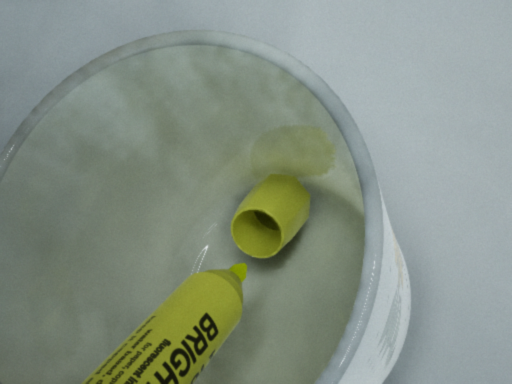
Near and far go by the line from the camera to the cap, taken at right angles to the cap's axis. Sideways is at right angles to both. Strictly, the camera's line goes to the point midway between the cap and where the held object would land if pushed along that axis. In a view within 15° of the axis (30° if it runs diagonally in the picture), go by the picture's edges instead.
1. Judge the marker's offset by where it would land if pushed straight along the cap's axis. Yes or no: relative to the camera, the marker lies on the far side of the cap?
No

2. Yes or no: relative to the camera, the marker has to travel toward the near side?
No

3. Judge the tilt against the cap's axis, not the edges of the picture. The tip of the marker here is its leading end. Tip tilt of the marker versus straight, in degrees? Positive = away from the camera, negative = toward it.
-2°

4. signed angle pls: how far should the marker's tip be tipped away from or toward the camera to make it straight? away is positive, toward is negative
+2°

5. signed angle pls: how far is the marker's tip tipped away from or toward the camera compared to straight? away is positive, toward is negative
-2°

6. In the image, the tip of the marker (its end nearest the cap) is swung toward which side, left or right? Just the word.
right

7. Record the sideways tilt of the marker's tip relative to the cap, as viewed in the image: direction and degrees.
Right, 3°

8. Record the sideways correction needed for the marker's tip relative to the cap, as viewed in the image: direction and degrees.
Left, 3°

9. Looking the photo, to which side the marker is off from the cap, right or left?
Right

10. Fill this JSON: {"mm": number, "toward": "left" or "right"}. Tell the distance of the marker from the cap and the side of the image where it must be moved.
{"mm": 2.3, "toward": "left"}

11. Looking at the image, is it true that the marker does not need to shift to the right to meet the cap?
Yes
